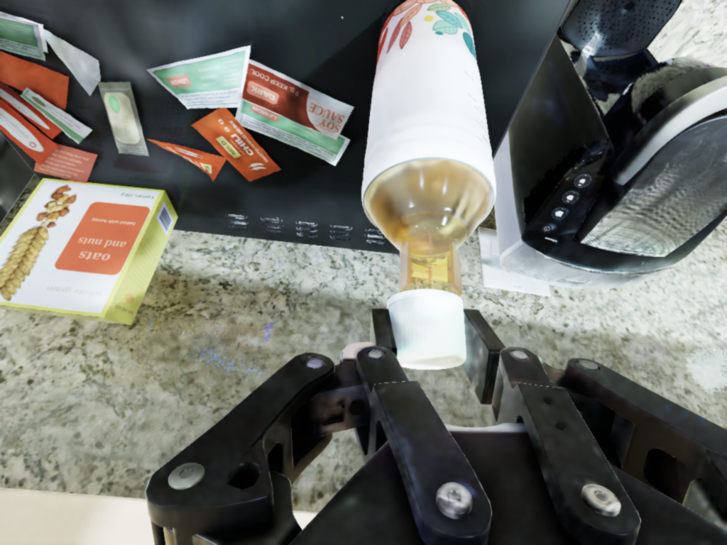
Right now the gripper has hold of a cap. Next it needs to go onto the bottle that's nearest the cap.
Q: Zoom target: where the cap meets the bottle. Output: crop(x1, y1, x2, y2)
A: crop(340, 230, 500, 390)
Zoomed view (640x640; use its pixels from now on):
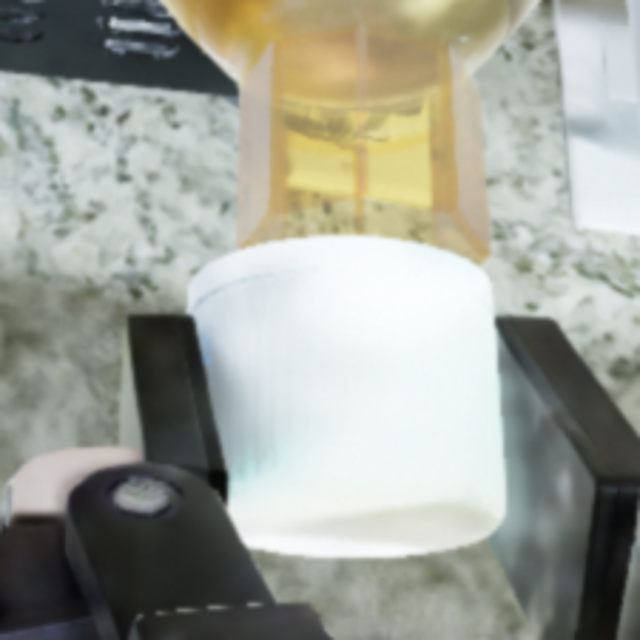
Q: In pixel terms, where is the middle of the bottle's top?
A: (361, 256)
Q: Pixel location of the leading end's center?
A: (337, 293)
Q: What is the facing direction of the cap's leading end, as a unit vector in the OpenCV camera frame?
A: [0.06, -0.89, 0.45]
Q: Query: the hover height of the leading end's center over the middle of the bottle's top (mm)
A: 4.6 mm
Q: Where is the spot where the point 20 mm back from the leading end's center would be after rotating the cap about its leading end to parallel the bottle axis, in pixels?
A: (340, 473)
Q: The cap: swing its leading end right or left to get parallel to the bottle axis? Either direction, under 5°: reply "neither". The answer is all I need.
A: neither
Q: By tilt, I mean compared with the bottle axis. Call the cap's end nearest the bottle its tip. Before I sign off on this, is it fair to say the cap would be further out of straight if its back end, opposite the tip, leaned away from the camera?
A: Yes
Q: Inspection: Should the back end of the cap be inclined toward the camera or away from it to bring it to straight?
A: The back end should be inclined 5.4° toward the camera.
